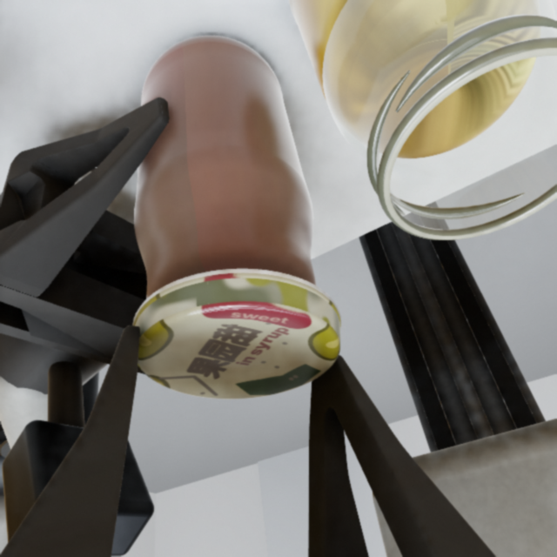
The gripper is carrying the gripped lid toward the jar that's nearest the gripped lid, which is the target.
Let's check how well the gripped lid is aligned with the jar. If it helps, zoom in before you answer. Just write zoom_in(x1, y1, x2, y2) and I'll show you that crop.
zoom_in(100, 110, 410, 420)
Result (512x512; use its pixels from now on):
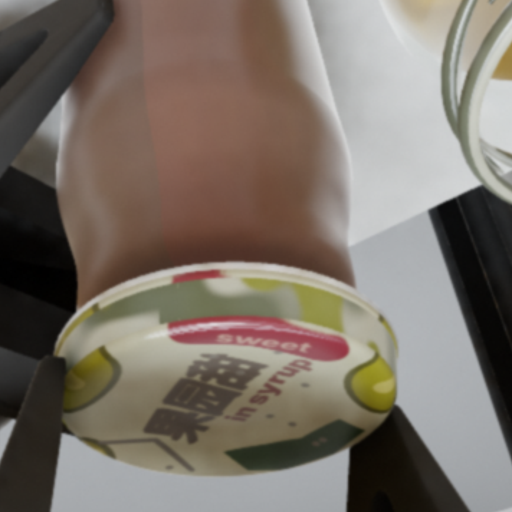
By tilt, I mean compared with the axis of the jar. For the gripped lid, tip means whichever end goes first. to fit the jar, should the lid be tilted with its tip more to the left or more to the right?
left
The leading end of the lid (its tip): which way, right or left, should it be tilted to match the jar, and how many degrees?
Left, 4°
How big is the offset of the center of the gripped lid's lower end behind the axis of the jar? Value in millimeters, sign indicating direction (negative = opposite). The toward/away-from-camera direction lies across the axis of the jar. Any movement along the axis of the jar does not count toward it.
-5.7
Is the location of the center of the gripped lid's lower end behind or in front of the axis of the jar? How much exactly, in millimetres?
In front, 5.7 mm
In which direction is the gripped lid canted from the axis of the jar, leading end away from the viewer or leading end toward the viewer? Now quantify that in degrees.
Toward, 1°
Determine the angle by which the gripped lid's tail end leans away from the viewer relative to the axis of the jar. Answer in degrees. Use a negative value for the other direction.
+1
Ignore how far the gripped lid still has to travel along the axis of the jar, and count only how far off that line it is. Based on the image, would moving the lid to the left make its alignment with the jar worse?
No
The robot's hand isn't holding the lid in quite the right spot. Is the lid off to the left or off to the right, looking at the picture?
It's off to the right.
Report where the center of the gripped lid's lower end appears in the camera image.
[229, 362]
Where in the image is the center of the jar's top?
[222, 332]
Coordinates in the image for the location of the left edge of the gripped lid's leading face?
[58, 372]
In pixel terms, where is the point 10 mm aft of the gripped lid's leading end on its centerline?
[231, 414]
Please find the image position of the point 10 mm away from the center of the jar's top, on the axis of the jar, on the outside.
[227, 378]
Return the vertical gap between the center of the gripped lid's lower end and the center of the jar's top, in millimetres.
10.3 mm
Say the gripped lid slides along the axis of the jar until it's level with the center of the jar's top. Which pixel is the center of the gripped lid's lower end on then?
[224, 314]
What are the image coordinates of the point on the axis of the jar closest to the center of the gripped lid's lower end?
[227, 379]
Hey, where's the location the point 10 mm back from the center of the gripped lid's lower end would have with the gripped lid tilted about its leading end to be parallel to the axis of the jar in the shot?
[235, 413]
